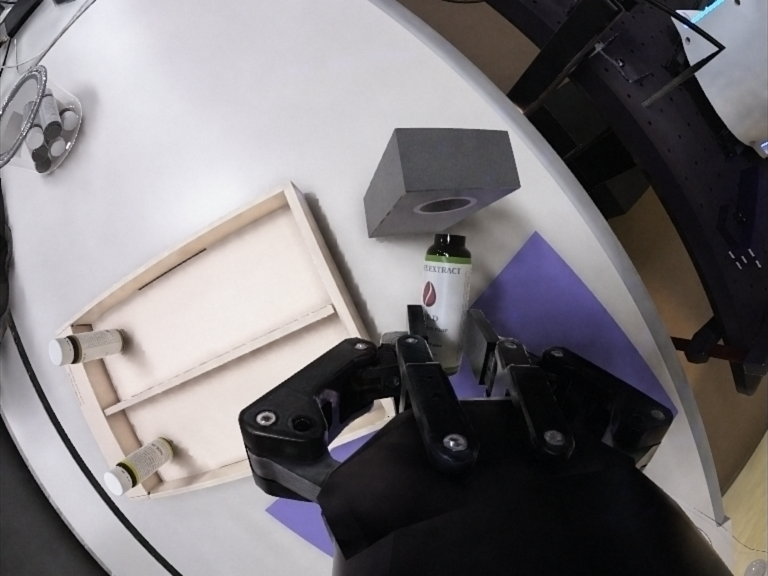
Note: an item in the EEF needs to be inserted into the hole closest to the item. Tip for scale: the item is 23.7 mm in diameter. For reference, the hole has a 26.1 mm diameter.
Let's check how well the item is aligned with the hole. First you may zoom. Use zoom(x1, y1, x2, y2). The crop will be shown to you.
zoom(310, 120, 590, 400)
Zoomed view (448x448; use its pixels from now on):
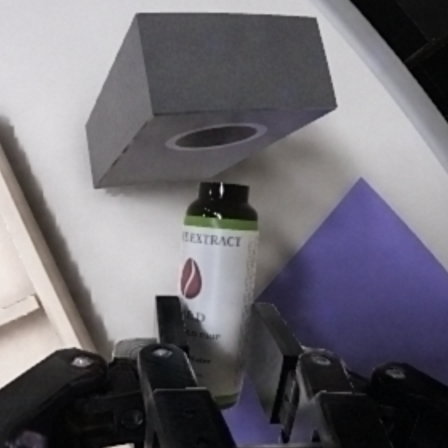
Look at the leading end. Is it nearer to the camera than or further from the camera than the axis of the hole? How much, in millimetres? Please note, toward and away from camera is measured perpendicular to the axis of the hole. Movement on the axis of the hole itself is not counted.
Hard to tell from this view: somewhere between 7 mm nearer and 3 mm further. I'd look again from closer, or from another side.
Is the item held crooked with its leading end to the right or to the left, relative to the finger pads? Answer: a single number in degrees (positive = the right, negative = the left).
1
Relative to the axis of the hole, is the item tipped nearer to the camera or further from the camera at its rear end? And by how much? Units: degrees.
5° further
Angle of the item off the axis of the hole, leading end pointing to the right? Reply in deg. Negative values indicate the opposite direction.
13
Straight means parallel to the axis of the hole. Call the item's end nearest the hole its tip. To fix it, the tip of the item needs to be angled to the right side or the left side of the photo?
It needs to be angled to the left side.
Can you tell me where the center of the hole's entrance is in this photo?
(216, 137)
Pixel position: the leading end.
(224, 184)
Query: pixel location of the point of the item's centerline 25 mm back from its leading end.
(217, 264)
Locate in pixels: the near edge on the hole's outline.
(214, 127)
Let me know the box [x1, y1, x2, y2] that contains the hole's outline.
[175, 126, 257, 147]
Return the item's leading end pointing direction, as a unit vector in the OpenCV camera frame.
[0.07, -0.99, -0.12]
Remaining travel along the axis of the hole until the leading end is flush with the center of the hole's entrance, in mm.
15 mm
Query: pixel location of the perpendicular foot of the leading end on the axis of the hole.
(223, 184)
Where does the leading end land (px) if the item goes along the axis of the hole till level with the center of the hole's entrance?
(216, 137)
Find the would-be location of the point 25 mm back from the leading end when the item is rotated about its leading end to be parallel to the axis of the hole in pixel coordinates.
(235, 264)
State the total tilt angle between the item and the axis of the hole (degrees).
14
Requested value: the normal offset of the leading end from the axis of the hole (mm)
0
